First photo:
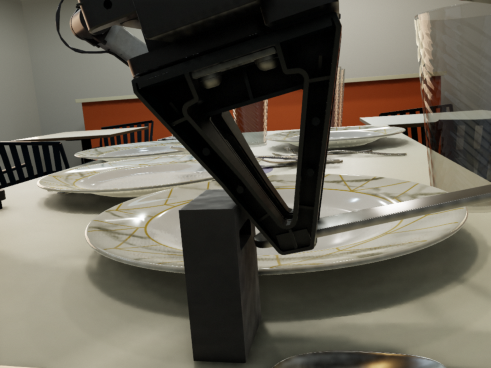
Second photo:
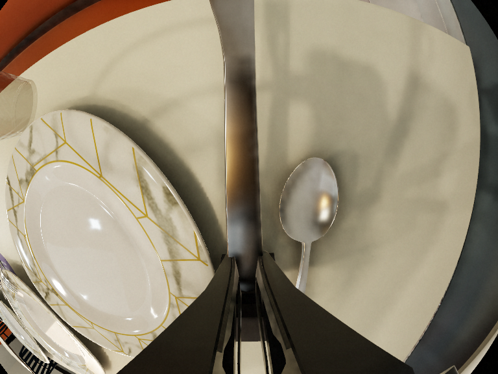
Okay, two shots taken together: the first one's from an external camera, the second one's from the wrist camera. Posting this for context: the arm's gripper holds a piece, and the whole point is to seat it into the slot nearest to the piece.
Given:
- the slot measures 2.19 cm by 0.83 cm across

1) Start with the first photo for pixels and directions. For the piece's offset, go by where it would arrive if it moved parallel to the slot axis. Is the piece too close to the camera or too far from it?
Too far
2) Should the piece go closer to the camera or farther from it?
Closer
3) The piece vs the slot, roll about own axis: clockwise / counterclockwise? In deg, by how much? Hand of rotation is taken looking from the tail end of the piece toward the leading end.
Counterclockwise, 3°
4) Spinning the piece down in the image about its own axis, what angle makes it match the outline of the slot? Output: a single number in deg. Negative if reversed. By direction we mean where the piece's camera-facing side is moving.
-3
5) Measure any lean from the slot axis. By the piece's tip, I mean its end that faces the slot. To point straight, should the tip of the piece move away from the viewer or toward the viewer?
toward
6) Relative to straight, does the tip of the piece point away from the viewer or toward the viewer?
away
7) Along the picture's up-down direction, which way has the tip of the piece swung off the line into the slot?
Downward
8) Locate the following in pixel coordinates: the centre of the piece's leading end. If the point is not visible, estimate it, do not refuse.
[254, 240]
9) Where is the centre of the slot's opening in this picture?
[245, 232]
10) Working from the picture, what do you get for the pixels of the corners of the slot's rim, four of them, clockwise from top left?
[250, 215], [251, 234], [240, 252], [238, 230]
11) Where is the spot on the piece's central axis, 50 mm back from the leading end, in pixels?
[383, 213]
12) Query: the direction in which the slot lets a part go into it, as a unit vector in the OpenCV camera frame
[-0.98, 0.03, 0.20]
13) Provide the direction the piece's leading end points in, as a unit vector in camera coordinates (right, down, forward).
[-0.94, 0.23, 0.24]
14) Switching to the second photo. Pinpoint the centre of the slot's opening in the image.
[250, 298]
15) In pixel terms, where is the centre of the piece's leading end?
[246, 289]
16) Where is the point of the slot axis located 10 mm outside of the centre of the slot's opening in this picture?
[250, 284]
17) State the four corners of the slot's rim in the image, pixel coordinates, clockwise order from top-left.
[230, 293], [271, 292], [272, 303], [228, 304]
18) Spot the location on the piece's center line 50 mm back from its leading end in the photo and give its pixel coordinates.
[242, 207]
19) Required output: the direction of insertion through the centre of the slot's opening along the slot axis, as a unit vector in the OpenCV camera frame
[0.03, 0.97, 0.23]
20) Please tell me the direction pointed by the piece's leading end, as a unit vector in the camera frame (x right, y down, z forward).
[0.03, 0.91, 0.42]
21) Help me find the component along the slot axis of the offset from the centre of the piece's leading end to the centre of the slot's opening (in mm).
3.1 mm
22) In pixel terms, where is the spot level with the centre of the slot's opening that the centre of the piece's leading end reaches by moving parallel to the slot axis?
[247, 293]
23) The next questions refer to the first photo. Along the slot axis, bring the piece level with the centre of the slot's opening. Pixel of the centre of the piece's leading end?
[247, 240]
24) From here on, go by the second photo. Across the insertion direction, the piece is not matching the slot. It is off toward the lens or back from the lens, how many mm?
Back from the lens, 3.9 mm.
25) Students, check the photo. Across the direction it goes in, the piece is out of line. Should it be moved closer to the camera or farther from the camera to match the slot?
Closer
